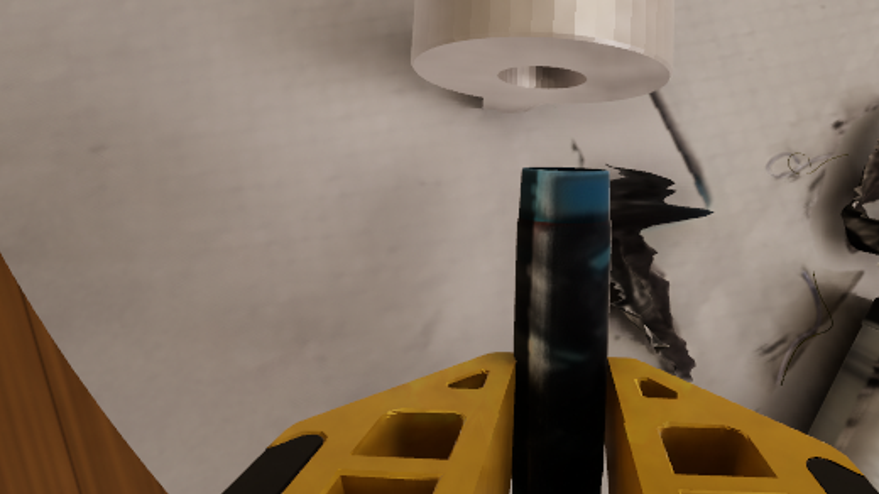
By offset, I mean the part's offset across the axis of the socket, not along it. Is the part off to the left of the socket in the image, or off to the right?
It's off to the right.
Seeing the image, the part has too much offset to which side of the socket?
The right
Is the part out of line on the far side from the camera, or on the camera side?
On the camera side, 10.5 mm.
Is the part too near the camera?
Yes
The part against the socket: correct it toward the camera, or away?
away
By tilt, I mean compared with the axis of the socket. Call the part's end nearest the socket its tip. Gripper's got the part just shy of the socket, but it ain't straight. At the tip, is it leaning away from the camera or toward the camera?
Toward
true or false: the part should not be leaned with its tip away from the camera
false
